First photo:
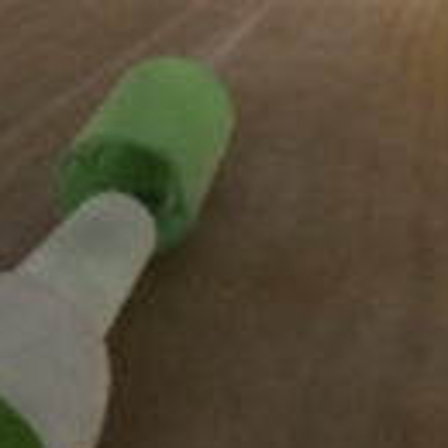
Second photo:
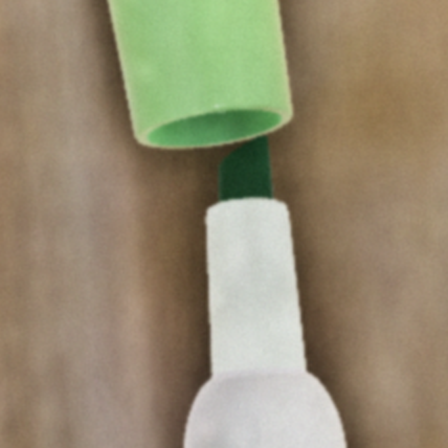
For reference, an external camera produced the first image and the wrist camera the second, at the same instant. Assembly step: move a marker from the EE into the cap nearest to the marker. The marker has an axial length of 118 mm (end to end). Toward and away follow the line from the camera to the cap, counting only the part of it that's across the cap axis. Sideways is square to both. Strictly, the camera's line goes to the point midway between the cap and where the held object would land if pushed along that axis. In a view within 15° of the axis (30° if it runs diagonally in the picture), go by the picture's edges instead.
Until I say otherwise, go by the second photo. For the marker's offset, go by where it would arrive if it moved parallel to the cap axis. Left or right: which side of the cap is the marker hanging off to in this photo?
right

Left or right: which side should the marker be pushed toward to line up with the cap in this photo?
left

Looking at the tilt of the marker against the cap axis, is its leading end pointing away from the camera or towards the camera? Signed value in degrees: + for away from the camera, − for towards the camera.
1

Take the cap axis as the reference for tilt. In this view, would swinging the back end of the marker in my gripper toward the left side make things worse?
Yes

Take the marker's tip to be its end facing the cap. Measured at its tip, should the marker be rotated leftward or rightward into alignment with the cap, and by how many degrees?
Leftward, 5°

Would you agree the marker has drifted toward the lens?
Yes

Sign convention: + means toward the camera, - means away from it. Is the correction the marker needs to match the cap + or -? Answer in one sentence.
The correction is -.

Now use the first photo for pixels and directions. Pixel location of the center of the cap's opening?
[123, 199]

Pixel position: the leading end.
[150, 195]

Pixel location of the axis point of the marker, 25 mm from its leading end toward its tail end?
[36, 350]

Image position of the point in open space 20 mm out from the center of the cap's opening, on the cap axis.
[54, 316]

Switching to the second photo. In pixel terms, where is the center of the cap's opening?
[214, 128]

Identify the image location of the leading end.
[250, 136]

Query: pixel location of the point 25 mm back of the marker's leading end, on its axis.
[269, 394]

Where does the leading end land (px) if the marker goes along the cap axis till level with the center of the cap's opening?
[248, 119]

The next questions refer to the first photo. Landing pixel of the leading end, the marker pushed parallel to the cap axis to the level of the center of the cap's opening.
[154, 188]

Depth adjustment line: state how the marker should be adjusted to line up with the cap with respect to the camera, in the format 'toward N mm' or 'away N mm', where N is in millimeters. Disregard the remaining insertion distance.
away 3 mm

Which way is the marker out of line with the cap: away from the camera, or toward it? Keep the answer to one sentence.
It is out of line toward the camera.
